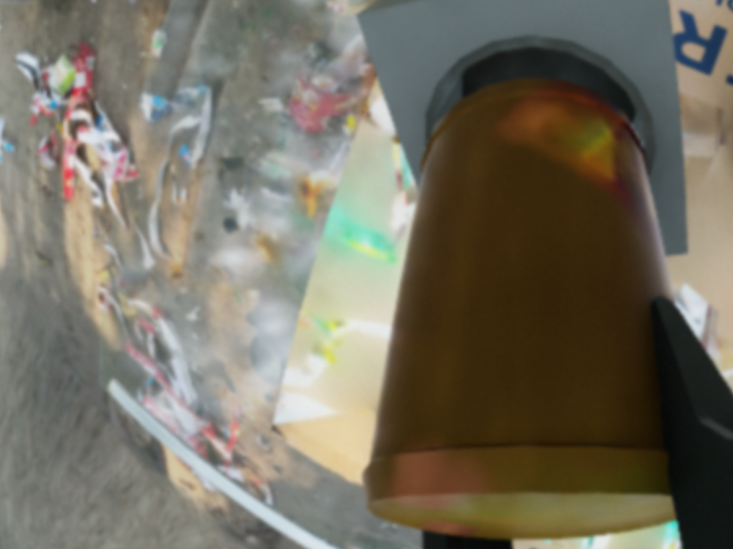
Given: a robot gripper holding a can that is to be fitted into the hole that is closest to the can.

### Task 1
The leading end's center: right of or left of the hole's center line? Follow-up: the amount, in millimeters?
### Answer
0 mm
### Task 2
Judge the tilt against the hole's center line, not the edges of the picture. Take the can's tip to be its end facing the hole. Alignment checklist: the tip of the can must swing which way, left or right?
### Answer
right
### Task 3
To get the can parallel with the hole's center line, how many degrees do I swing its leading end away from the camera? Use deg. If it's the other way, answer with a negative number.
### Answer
8
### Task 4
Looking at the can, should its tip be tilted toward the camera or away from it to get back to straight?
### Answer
away
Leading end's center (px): [534, 168]
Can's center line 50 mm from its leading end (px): [536, 301]
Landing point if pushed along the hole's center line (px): [538, 149]
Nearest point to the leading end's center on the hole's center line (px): [534, 168]
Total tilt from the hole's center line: 12°
